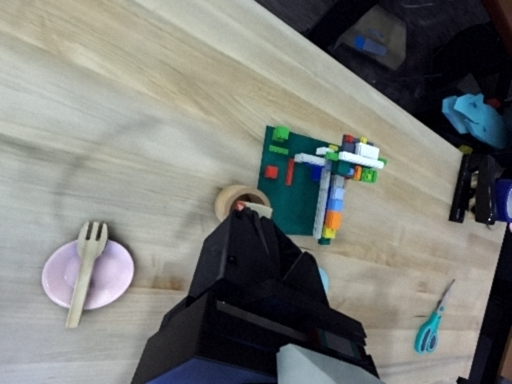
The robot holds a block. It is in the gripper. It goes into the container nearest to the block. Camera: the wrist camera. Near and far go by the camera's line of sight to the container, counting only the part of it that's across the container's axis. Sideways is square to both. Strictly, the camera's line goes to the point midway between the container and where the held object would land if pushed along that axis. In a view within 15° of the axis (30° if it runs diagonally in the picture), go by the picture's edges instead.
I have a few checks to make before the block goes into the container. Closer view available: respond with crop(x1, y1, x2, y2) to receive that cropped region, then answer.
crop(200, 170, 300, 270)
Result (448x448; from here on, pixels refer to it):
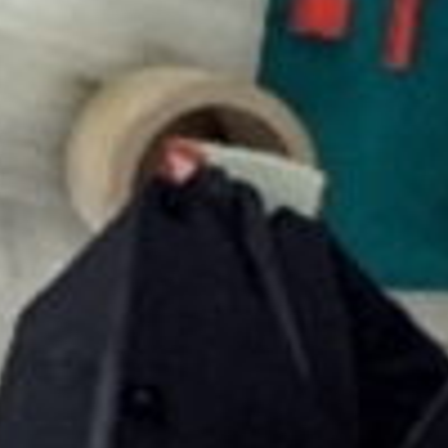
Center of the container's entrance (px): (217, 191)
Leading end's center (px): (212, 202)
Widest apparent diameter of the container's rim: 174 px
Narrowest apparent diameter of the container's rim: 159 px
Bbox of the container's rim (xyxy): [132, 105, 296, 276]
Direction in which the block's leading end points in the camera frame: [-0.37, -0.08, 0.93]
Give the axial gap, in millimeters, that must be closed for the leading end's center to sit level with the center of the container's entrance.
Hard to tell from this far: roughly 0 to 20 mm. A closer look would help.
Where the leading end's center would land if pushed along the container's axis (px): (210, 201)
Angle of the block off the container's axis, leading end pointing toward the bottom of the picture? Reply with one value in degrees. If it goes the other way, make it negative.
0.0
